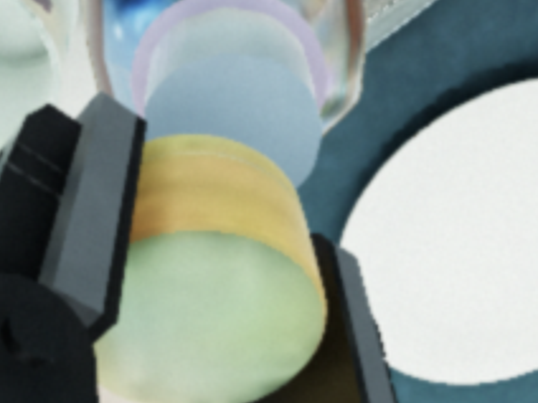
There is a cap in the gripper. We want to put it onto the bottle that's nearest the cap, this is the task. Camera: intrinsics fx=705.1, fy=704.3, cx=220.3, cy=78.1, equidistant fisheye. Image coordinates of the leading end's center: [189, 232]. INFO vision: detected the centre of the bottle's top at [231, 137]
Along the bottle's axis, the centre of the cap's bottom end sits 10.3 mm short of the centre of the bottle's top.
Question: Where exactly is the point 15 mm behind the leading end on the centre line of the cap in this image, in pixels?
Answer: [193, 303]

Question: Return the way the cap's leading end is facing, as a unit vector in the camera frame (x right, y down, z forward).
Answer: [-0.07, -0.41, 0.91]

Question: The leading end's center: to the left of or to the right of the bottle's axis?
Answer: left

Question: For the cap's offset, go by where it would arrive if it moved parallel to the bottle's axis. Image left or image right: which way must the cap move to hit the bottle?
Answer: Image right

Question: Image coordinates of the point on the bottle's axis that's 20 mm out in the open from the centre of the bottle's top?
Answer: [235, 216]

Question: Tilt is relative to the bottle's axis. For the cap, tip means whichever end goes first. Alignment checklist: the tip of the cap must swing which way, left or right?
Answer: right

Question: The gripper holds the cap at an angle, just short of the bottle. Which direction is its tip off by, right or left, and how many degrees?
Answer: Left, 3 degrees

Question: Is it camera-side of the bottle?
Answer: No.

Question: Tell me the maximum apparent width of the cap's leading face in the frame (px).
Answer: 227

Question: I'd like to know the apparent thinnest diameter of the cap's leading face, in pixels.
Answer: 181
